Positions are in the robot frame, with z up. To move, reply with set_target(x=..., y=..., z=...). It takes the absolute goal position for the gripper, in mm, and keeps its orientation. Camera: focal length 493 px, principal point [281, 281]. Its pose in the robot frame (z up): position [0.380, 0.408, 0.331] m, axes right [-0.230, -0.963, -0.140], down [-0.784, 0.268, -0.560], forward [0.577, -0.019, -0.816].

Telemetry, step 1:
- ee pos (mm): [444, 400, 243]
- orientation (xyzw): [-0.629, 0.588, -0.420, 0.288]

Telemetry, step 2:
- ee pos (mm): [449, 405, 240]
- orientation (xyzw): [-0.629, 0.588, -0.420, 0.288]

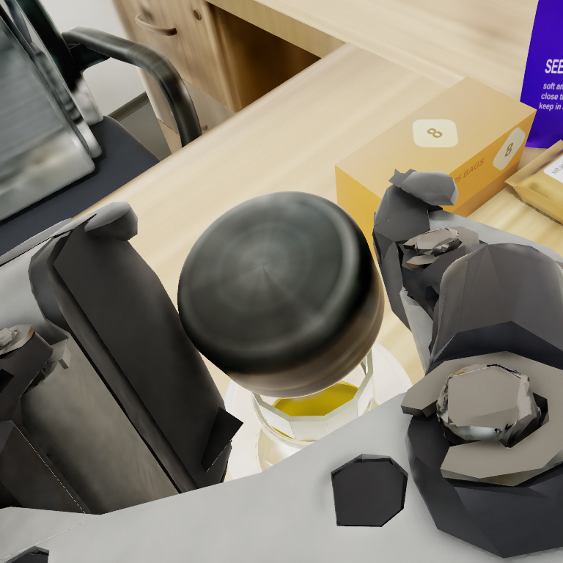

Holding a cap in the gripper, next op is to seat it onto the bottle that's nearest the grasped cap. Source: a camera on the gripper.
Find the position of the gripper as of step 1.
[444, 400, 243]

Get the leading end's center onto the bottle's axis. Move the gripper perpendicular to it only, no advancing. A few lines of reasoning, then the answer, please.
Now at [449, 405, 240]
Move by [0, -1, 0]
x: 449 + 0 = 449
y: 405 - 1 = 404
z: 240 + 0 = 240
Answer: set_target(x=449, y=404, z=240)

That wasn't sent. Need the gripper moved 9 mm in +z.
set_target(x=449, y=405, z=249)

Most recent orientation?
[-0.629, 0.588, -0.420, 0.288]
